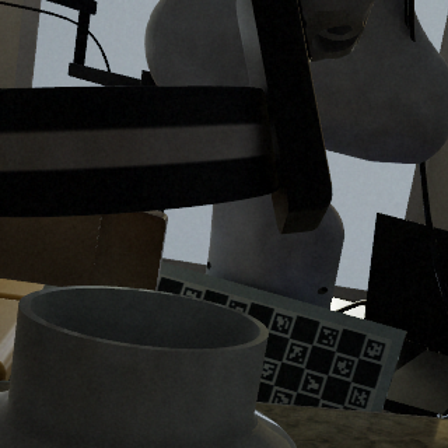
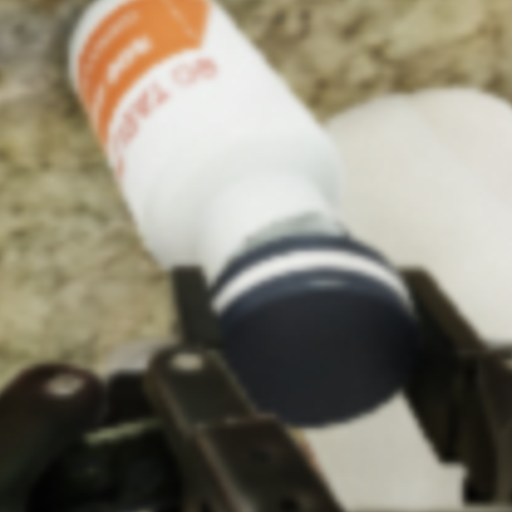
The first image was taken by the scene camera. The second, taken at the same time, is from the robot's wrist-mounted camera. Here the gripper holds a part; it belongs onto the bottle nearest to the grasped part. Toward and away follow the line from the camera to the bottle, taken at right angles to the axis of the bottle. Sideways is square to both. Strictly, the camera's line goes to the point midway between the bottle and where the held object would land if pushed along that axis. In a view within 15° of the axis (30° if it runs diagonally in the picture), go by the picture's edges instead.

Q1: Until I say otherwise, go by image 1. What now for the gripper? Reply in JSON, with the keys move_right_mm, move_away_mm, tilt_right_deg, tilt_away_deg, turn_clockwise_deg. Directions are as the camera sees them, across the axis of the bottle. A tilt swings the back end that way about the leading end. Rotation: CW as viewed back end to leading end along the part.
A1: {"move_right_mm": 4.3, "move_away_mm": -5.0, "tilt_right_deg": 17, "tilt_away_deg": -2, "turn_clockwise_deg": 0}
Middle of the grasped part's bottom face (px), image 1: (135, 197)
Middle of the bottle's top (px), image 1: (152, 316)
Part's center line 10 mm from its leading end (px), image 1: (121, 124)
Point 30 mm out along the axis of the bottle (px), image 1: (184, 104)
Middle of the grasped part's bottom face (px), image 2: (302, 308)
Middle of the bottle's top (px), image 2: (286, 270)
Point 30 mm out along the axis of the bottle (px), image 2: (352, 375)
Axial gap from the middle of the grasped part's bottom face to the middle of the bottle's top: 15.6 mm
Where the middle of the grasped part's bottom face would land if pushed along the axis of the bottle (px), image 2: (270, 257)
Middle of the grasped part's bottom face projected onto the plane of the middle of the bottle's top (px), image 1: (120, 303)

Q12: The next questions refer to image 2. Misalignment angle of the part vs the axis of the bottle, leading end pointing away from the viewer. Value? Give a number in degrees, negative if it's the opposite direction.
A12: +10

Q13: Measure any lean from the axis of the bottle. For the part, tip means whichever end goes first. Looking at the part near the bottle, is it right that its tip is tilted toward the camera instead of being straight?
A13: No

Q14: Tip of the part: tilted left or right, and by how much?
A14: Right by 14°

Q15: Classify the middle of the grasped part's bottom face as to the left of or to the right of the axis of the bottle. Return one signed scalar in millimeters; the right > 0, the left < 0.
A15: -1.4

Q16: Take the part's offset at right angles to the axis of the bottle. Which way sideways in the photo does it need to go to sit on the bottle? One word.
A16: right
